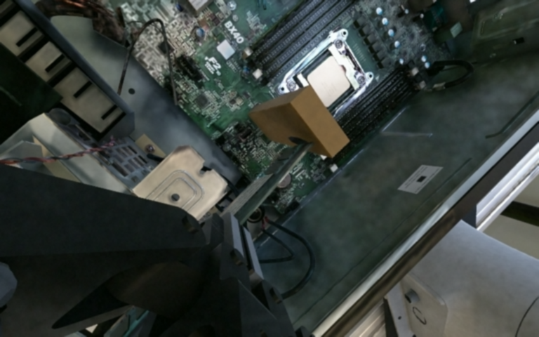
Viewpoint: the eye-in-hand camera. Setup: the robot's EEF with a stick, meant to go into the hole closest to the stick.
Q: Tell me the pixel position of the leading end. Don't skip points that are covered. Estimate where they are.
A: (297, 146)

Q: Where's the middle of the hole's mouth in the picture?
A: (298, 141)

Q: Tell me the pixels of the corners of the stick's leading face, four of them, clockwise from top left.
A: (283, 148), (313, 141), (314, 143), (284, 149)

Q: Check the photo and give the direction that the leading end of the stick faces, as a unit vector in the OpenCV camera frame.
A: [0.63, -0.67, 0.39]

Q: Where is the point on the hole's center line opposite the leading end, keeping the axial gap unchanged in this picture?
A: (291, 147)

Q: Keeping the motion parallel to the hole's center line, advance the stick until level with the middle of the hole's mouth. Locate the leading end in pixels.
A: (305, 138)

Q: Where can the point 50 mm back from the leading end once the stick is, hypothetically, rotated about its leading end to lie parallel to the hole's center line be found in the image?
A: (237, 201)

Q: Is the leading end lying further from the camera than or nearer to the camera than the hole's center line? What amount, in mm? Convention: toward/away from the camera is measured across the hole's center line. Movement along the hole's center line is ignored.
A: Can't tell exactly from this view: somewhere between 27.0 mm nearer and 13.0 mm nearer. I'd look again from closer, or from another side.

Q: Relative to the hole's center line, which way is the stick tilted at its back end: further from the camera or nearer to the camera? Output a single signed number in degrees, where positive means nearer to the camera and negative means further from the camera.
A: 20

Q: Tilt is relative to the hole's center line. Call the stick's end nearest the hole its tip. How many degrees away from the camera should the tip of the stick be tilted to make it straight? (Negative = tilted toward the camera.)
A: -20°
